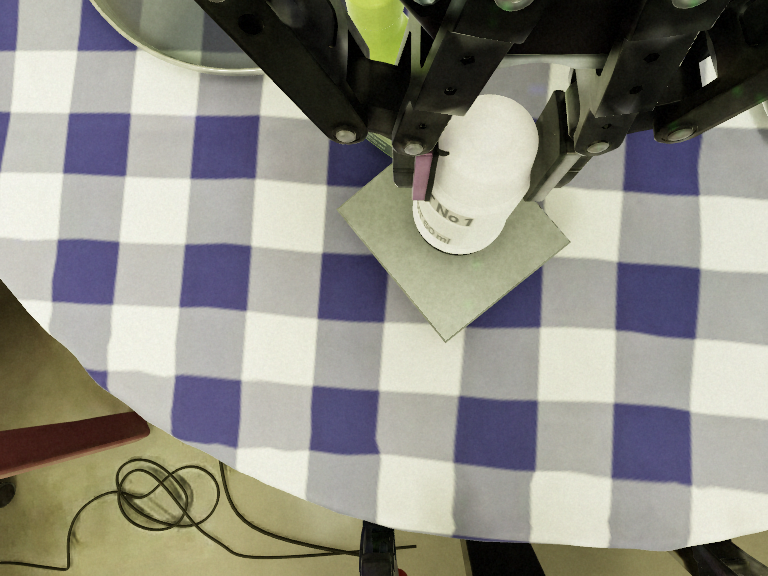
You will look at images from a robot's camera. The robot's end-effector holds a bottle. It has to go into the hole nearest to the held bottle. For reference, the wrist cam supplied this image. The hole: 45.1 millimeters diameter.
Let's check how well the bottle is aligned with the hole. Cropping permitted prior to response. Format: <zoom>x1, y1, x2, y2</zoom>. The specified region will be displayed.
<zoom>300, 40, 540, 280</zoom>
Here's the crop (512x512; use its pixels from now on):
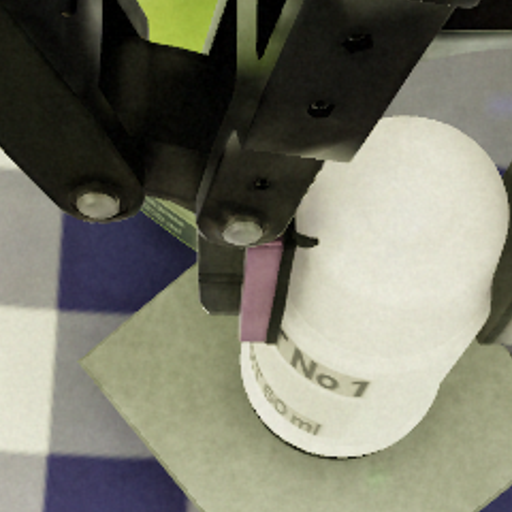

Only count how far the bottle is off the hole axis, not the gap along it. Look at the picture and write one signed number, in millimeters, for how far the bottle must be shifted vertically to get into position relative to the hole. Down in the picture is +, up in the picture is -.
-1.9 mm

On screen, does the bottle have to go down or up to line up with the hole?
Up

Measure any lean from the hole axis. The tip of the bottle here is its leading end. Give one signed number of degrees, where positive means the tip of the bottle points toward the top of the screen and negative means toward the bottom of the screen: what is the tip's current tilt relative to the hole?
-6

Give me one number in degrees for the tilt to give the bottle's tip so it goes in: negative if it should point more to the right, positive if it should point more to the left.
-3°

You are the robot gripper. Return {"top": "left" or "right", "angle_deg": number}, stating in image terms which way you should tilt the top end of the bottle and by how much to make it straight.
{"top": "left", "angle_deg": 3}

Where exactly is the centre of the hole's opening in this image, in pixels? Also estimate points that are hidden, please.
[338, 365]

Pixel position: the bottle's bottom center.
[339, 360]

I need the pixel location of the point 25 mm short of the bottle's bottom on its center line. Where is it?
[358, 317]

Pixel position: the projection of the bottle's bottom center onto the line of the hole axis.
[343, 352]

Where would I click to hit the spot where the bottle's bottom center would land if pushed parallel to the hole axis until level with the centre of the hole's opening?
[334, 373]
